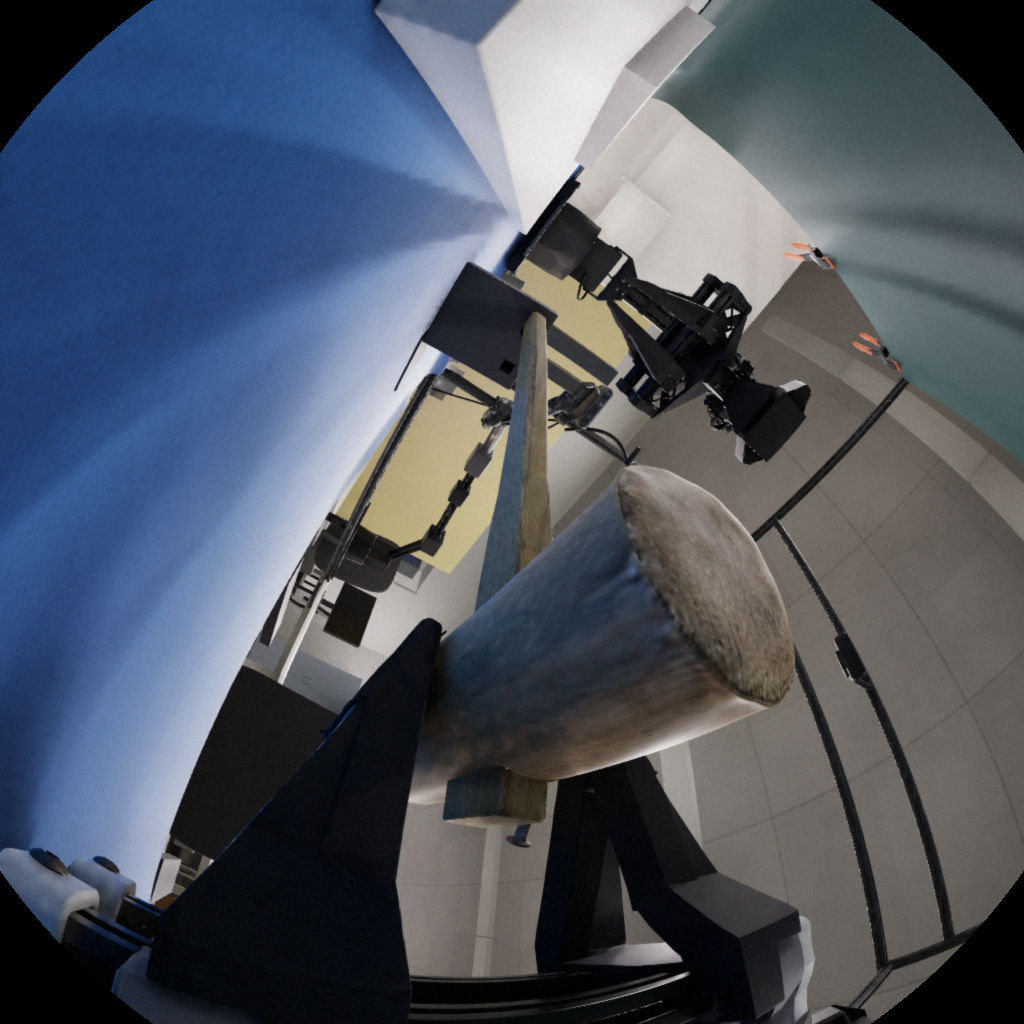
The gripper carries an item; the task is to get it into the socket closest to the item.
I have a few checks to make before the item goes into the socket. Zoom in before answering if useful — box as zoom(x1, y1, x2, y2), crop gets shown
zoom(480, 280, 580, 380)
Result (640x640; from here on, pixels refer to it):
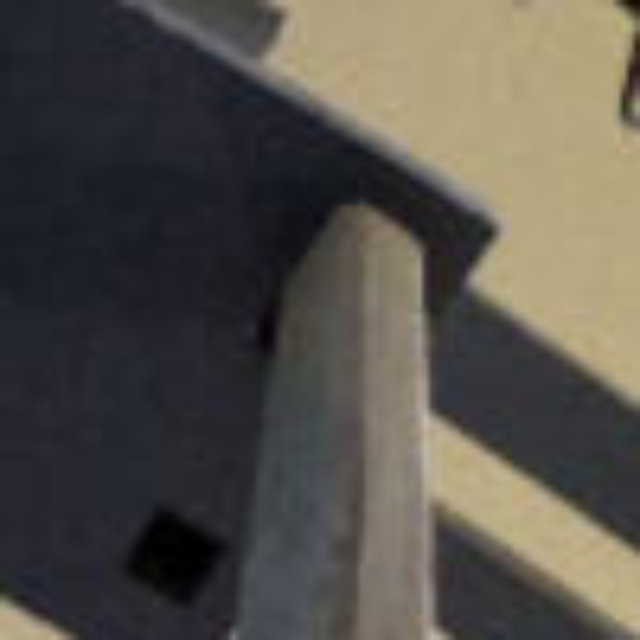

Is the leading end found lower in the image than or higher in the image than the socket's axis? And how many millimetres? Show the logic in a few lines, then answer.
Leading end at (352, 274), socket at (328, 318)
Gap along the axis ≈ 4.0 mm
Pushed straight in, it lands at (351, 270)
Its miss has a component of 48.7 px toward the top of the picture
Scale that way ≈ 8.2 px/mm
Offset = 48.7 / 8.2 = 5.9 mm
So: 5.9 mm higher

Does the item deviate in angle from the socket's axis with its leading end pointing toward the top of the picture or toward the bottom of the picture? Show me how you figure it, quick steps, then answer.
Leading end at (352, 274)
50 mm back along its center line: (341, 418)
If it were straight, that would be at (365, 343)
The difference has a component of 76.3 px toward the bottom of the picture
At about 9.69 px/mm, that's 76.3 / 9.69 = 7.9 mm
Its back end leans asin(7.9 / 50) = 9° that way, so its leading end points toward the top of the picture
So: Up

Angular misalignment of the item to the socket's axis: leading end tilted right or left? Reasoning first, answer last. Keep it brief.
Leading end at (352, 274)
50 mm back along its center line: (341, 418)
If it were straight, that would be at (365, 343)
The difference has a component of 22.7 px left
At about 10.11 px/mm, that's 22.7 / 10.11 = 2.2 mm
Its back end leans asin(2.2 / 50) = 3° that way, so its leading end points right
So: Right

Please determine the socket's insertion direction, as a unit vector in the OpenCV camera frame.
[0.02, -0.55, 0.84]

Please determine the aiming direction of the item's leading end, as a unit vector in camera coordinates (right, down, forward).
[0.07, -0.67, 0.74]
